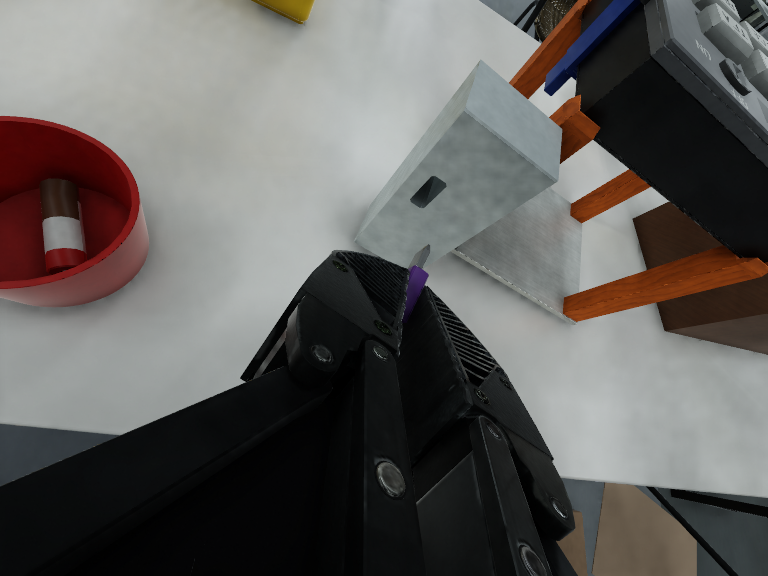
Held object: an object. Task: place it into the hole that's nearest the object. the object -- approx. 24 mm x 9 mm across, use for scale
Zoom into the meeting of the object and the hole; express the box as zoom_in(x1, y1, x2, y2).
zoom_in(360, 130, 520, 290)
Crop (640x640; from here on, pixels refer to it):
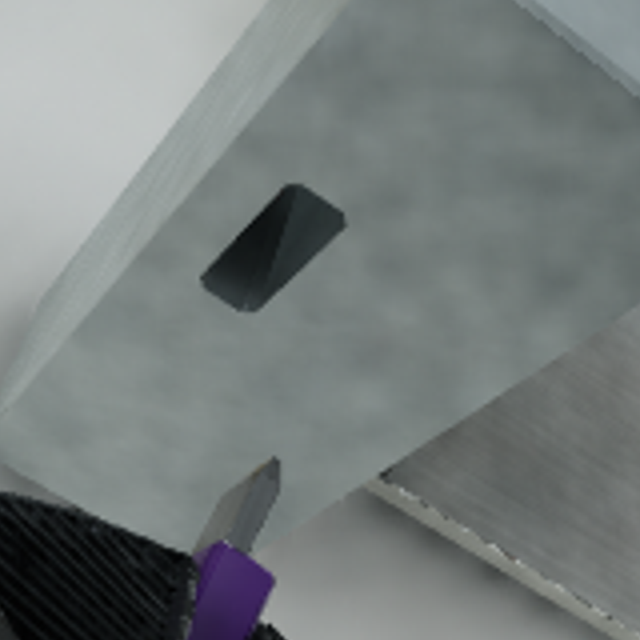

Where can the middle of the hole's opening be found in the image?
[269, 252]

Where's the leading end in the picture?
[262, 468]

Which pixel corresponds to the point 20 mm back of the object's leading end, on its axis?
[198, 594]

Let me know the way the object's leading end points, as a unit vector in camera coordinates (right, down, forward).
[0.44, -0.81, 0.40]

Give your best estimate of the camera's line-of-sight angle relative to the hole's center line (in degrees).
45 degrees

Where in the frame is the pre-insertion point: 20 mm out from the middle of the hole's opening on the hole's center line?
[232, 361]

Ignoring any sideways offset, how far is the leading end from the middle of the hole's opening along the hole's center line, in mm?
32.8 mm

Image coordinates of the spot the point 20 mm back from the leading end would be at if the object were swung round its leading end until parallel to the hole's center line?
[221, 599]

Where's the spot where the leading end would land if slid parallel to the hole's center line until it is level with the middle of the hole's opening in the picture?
[320, 282]

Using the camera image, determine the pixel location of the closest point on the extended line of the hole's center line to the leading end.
[206, 437]

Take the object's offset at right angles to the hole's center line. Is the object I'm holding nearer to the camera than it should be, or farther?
It's farther than it should be.

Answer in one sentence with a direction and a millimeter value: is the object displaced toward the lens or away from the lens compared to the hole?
It is displaced 2.4 mm away from the lens.

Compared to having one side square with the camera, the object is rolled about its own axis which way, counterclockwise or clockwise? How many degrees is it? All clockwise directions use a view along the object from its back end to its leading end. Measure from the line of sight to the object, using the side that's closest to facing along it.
Clockwise, 17 degrees

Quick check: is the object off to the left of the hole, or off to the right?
It's off to the right.

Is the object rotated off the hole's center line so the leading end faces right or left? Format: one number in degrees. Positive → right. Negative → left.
8

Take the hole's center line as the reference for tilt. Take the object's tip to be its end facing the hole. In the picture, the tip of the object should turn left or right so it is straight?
left

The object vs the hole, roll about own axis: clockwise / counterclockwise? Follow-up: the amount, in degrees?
Counterclockwise, 1 degree

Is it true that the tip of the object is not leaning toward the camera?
No

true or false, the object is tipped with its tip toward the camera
true

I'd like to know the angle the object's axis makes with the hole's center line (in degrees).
9 degrees
